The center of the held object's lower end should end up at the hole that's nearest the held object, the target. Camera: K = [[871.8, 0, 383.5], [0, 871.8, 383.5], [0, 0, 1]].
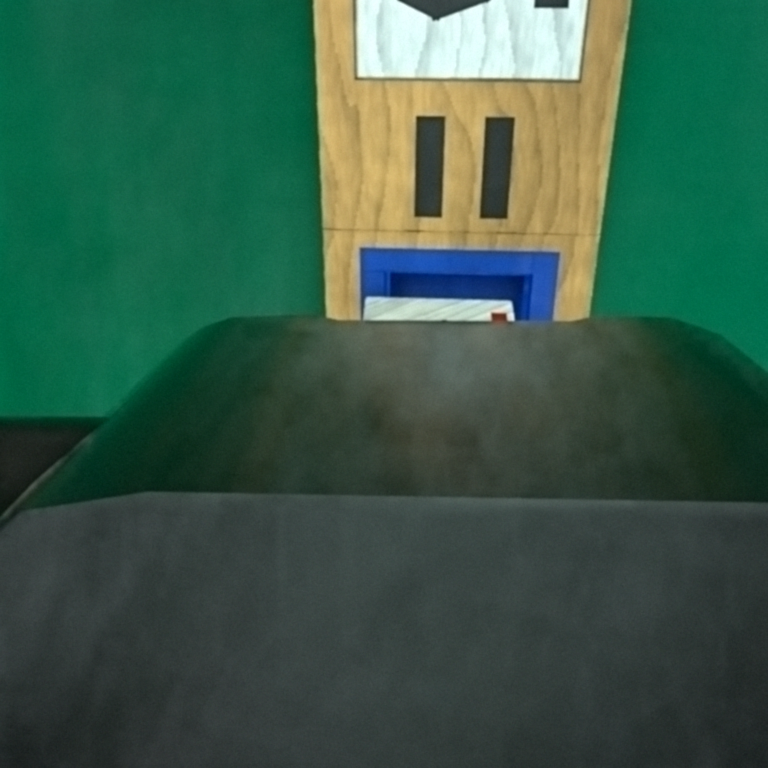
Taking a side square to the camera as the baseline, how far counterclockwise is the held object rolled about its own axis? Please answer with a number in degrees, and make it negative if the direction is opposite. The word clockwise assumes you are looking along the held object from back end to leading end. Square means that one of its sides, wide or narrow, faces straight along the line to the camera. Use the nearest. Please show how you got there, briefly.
Across its leading end, its midline runs from (366, 355) to (505, 359)
Square to the camera, that would run from (366, 358) to (505, 357)
So it's rolled about 2° clockwise
Final answer: -2
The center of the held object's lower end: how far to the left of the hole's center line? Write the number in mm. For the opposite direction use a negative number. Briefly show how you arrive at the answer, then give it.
Leading end at (435, 357), hole at (455, 337)
Gap along the axis ≈ 15.5 mm
Pushed straight in, it lands at (436, 324)
Its miss has a component of 18.8 px left
Scale that way ≈ 4.33 px/mm
Offset = 18.8 / 4.33 = 4.3 mm
Final answer: 4.3
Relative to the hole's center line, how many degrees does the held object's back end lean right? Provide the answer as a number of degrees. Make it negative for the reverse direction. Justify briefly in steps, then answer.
Leading end at (435, 357)
10 mm back along its center line: (435, 385)
If it were straight, that would be at (435, 381)
The difference has a component of 0.8 px right
At about 4.86 px/mm, that's 0.8 / 4.86 = 0.2 mm
Its back end leans asin(0.2 / 10) = 1° that way, so its leading end points left
Final answer: 1
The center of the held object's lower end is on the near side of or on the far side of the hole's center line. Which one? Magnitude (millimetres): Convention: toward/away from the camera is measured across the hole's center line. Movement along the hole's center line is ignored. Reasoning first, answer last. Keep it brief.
Leading end at (435, 357), hole at (455, 337)
Gap along the axis ≈ 15.5 mm
Pushed straight in, it lands at (436, 324)
Its miss has a component of 13.2 px to the near side
Scale that way ≈ 3.82 px/mm
Offset = 13.2 / 3.82 = 3.5 mm
Final answer: 3.5 mm to the near side
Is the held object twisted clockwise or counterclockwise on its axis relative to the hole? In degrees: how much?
1 degree clockwise
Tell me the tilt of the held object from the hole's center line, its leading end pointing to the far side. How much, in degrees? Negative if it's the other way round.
-5
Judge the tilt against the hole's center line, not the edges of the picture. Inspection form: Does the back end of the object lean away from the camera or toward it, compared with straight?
The back end leans 5° away from the camera.
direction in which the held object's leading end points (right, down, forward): [0.05, -0.60, 0.80]
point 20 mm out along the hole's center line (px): (455, 382)
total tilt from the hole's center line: 5 degrees
